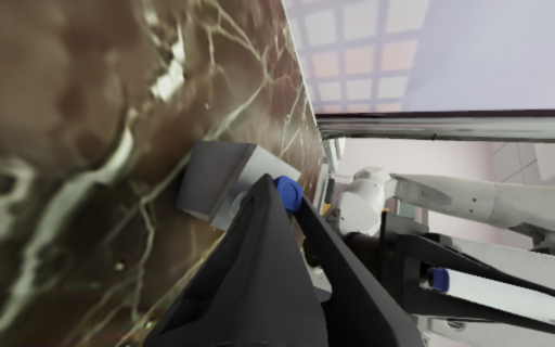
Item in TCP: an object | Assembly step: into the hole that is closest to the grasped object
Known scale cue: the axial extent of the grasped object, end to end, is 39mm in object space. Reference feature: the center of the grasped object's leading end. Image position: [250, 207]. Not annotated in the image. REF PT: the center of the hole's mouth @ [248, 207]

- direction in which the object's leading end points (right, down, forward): [-0.58, 0.30, 0.75]
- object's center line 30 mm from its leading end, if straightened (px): [265, 227]

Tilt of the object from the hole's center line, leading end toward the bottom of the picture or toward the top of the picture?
down

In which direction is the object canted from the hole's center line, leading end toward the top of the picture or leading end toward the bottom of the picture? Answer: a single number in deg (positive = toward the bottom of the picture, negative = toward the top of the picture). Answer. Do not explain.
26

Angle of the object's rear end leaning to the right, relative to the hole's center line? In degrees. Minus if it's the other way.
18

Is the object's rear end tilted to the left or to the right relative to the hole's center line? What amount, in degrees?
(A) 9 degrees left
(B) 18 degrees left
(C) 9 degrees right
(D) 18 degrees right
D

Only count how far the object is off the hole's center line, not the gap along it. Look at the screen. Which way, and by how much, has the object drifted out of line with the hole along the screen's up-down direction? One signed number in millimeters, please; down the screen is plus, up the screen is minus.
-2.9 mm
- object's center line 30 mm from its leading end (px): [278, 197]
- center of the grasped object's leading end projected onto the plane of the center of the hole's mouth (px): [248, 203]
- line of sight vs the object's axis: 30 degrees
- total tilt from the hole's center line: 32 degrees
